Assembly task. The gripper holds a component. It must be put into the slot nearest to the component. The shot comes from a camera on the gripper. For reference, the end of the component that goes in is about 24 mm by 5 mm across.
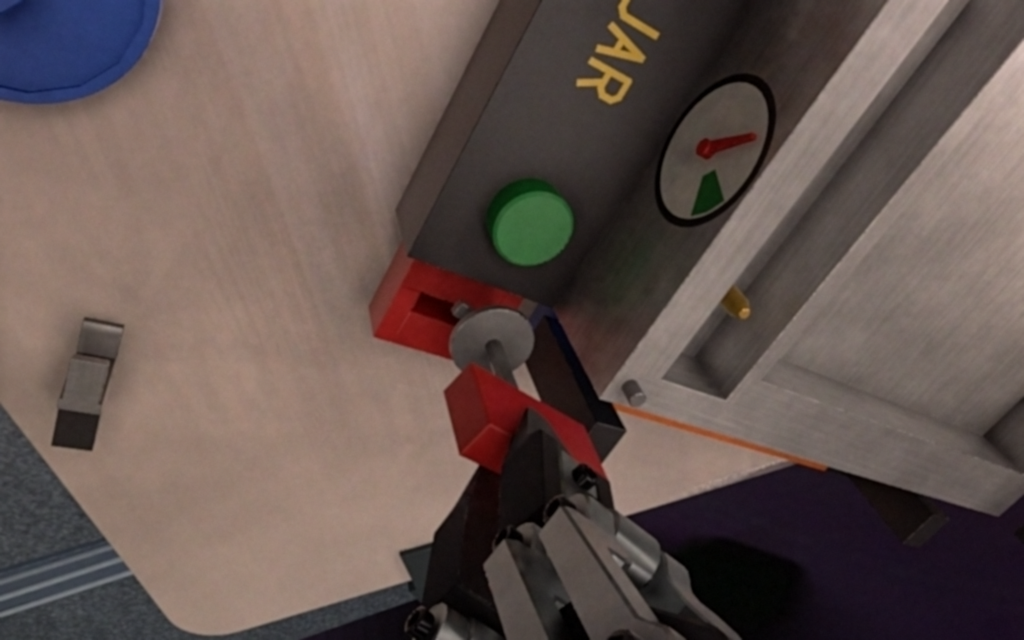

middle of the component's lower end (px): (483, 318)
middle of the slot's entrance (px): (452, 313)
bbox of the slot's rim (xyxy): [411, 292, 491, 333]
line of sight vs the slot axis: 36 degrees
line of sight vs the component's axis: 37 degrees
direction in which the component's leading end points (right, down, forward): [-0.24, -0.56, 0.79]
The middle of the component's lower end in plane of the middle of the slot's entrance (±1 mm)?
no
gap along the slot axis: 14.5 mm
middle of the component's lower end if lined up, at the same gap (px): (460, 339)
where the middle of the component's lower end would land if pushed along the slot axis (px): (473, 293)
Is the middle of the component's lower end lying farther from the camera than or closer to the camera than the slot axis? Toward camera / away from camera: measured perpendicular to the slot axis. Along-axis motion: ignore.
closer
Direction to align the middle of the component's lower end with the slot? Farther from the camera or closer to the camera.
farther
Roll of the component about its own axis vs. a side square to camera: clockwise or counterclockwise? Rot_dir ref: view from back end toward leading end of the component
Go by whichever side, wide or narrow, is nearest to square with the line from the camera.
counterclockwise
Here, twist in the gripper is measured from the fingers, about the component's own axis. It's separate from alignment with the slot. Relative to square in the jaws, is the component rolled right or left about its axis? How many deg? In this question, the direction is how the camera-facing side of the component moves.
0 degrees
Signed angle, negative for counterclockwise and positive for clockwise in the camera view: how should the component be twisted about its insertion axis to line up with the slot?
-13°
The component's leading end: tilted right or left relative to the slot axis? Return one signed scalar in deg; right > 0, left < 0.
0
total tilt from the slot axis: 1 degree
